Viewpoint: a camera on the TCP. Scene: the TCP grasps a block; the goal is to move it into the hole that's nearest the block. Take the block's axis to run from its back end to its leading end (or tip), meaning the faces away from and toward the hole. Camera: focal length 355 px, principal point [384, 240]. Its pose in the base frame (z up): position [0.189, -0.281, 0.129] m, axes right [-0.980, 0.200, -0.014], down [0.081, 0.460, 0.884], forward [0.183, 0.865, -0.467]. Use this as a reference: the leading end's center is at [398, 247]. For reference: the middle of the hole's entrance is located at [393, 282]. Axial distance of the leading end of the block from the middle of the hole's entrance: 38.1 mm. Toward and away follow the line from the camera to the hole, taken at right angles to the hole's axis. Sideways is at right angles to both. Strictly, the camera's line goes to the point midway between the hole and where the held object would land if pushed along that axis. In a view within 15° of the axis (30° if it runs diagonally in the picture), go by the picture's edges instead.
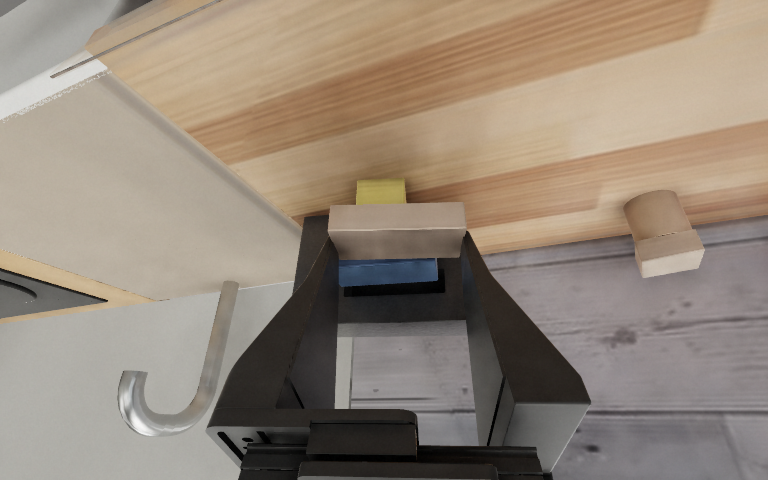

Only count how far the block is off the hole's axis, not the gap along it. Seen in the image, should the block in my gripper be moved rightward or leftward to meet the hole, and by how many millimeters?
Leftward, 10.4 mm
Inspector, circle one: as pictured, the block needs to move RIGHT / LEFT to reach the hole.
Left
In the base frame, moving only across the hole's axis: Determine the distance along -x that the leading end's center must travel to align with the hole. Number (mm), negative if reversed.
-9.6
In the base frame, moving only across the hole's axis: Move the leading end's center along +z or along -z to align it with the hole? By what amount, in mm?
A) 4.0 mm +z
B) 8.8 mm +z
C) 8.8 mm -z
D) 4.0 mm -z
A
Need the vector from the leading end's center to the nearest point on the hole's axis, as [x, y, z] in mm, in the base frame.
[9.6, 0.0, 4.0]
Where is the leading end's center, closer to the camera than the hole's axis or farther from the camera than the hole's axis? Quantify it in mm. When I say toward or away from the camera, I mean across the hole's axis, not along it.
0.3 mm farther
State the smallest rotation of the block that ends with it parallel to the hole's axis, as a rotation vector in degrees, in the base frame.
[-1, 0, 7]
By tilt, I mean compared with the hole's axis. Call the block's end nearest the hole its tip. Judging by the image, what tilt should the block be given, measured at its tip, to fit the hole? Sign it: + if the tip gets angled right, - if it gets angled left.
7.4°
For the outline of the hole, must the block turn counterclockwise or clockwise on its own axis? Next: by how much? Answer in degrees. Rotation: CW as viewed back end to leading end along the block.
1.1° clockwise
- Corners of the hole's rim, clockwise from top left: [345, 273], [444, 268], [445, 293], [343, 297]
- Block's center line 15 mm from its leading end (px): [397, 231]
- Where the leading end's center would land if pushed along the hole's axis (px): [409, 275]
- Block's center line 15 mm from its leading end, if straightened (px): [393, 232]
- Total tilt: 7.5°
